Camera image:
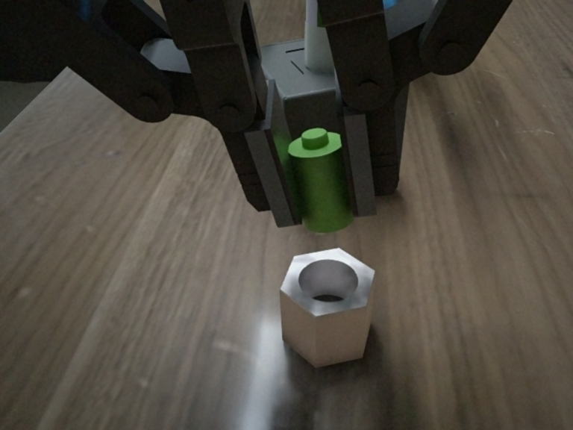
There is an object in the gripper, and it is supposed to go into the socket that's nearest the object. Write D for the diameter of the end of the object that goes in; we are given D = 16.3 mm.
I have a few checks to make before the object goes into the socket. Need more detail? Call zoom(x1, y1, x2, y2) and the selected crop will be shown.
zoom(200, 60, 500, 360)
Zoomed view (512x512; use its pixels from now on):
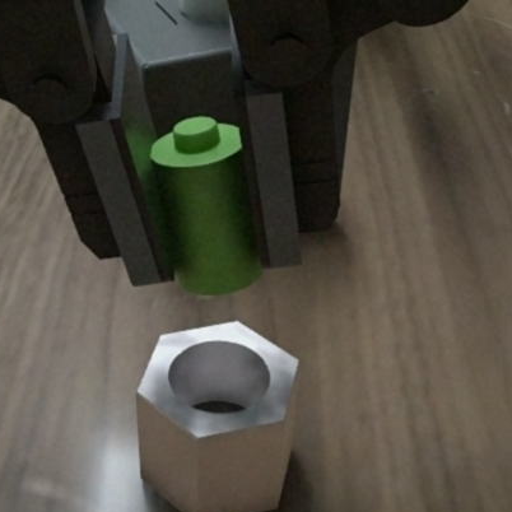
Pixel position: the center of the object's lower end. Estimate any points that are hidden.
(220, 270)
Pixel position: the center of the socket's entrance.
(219, 375)
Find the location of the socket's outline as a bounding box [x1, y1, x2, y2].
[167, 340, 270, 413]
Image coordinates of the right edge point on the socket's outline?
(270, 377)
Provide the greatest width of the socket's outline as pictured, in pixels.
102
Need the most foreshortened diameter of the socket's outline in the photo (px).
72
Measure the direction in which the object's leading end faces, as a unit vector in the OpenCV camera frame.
[0.19, 0.84, 0.50]
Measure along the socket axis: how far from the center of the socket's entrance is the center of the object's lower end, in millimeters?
20.9 mm
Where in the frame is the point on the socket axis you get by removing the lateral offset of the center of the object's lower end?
(220, 289)
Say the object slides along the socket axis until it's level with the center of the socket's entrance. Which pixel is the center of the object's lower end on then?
(218, 356)
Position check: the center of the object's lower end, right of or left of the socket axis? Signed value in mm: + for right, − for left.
-0.1
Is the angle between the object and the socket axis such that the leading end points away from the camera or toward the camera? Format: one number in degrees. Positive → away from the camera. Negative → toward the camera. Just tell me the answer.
-7
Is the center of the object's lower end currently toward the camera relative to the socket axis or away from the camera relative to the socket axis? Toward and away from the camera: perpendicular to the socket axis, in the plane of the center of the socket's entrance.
away
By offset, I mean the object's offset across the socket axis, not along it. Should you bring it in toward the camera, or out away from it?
In toward the camera
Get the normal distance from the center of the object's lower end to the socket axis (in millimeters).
5.2
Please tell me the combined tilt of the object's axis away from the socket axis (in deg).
12
